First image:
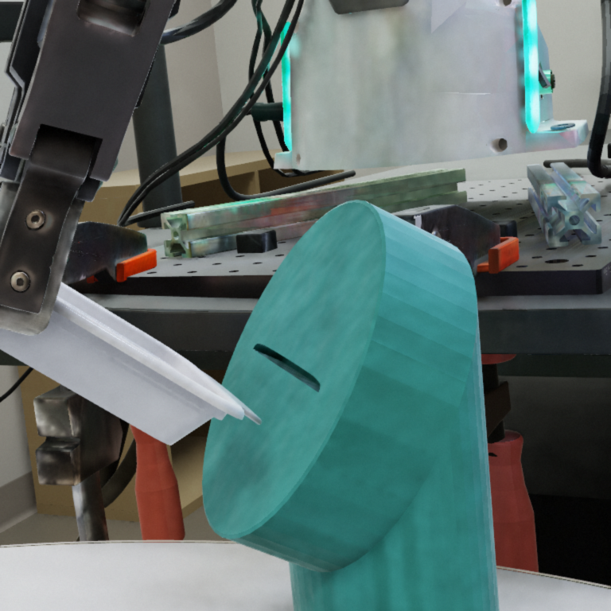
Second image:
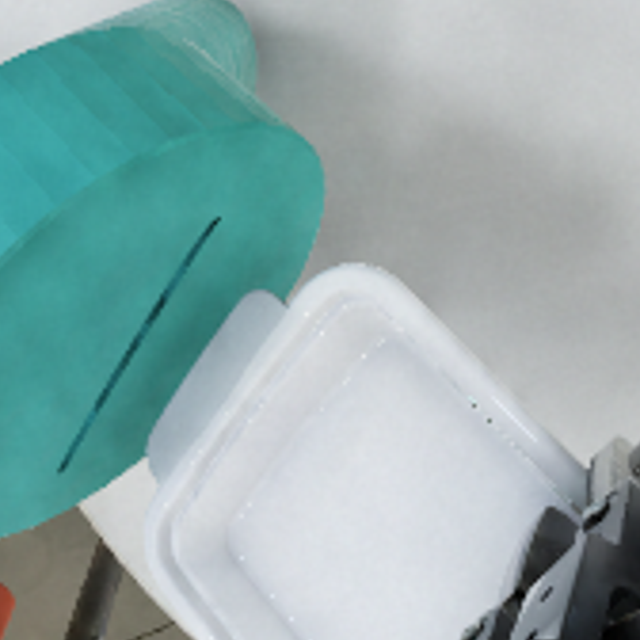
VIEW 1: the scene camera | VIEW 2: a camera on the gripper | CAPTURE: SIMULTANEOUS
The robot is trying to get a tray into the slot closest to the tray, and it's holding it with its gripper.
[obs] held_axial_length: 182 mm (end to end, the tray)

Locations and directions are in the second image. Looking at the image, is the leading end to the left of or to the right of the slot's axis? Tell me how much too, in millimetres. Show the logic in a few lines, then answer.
Leading end at [193, 366], slot at [127, 357]
Gap along the axis ≈ 6.0 mm
Pushed straight in, it lands at [177, 349]
Its miss has a component of 41.9 px to the right
Scale that way ≈ 4.38 px/mm
Offset = 41.9 / 4.38 = 9.6 mm
Final answer: 9.6 mm right
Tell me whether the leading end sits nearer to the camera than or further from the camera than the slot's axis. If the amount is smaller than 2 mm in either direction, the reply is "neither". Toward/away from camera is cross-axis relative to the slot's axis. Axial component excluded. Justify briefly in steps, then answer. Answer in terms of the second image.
The second image: leading end at [193, 366], slot at [127, 357]
The first image: leading end at [245, 408], slot at [284, 363]
Let g be the gap along the axis, d the offset away from the second image's camera, and s the offset to the right in the second image
s ≈ 9.6 mm
In the second image it looks 12.0 mm out along the axis: 0.91 g + 0.41 d - 0.01 s = 12.0
In the first image it looks 18.9 mm across the axis (down is positive): 0.81 d + 0.59 s = 18.9
Solving: g = 5.9 mm, d = 16.3 mm
Final answer: further
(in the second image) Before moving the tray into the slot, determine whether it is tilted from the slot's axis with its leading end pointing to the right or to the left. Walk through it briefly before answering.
Leading end at [193, 366]
50 mm back along its center line: [327, 528]
If it were straight, that would be at [343, 519]
The difference has a component of 18.7 px to the left
At about 4.58 px/mm, that's 18.7 / 4.58 = 4.1 mm
Its rear end leans asin(4.1 / 50) = 5° that way, so its leading end points to the right
Final answer: right
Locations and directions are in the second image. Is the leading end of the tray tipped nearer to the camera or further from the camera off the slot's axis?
further
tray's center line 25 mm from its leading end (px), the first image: [183, 371]
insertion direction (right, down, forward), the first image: [0.86, 0.39, 0.33]
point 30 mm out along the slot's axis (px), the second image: [217, 455]
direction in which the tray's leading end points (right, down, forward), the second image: [-0.66, -0.66, 0.35]
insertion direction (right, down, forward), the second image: [-0.72, -0.65, 0.22]
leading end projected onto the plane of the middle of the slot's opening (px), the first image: [260, 414]
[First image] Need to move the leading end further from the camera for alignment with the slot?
no
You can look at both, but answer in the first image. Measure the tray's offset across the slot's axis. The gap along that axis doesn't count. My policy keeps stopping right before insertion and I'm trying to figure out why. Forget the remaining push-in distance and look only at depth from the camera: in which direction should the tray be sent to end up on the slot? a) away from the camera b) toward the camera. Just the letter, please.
b
